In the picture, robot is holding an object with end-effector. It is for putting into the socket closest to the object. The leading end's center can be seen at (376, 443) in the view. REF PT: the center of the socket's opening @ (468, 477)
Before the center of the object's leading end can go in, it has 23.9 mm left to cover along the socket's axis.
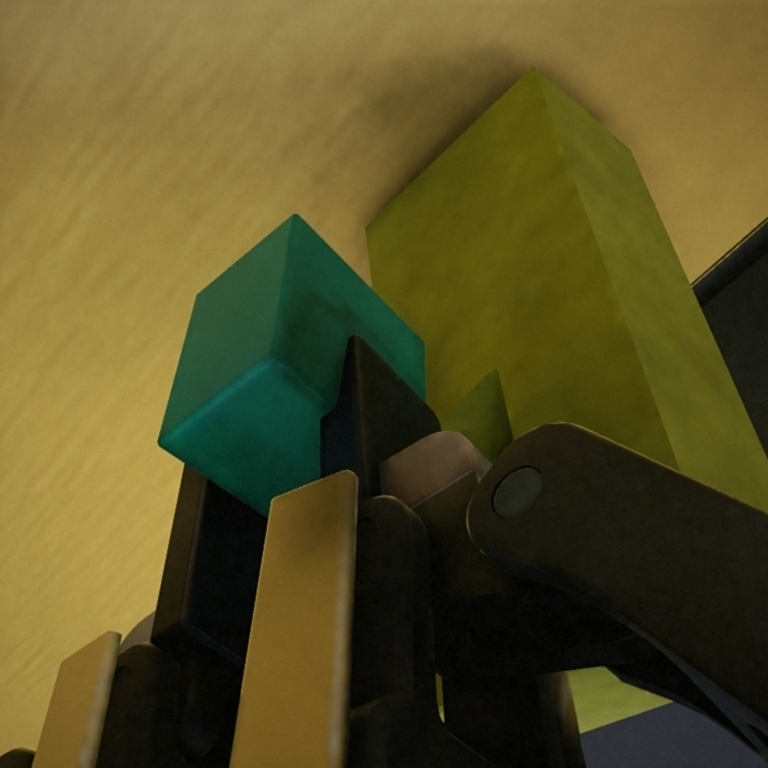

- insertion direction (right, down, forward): [0.75, 0.34, 0.57]
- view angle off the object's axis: 54°
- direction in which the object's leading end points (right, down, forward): [0.62, 0.55, 0.56]
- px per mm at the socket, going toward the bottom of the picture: 5.5
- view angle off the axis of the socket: 48°
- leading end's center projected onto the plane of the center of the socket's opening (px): (477, 483)
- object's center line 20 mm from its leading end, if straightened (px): (276, 403)
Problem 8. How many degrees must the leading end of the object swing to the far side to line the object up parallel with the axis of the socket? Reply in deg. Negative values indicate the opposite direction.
-2
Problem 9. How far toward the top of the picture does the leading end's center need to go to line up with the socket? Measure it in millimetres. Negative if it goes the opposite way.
0.4
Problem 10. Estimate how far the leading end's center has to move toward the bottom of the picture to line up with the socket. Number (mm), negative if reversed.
-0.4
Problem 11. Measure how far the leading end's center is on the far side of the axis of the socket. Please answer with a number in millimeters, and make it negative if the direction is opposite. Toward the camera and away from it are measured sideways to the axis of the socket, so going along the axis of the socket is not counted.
-2.7
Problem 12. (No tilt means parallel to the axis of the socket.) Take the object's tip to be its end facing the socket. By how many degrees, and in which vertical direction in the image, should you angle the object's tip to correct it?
14° up
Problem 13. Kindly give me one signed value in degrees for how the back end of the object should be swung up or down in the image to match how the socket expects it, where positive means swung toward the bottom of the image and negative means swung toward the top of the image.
+14°
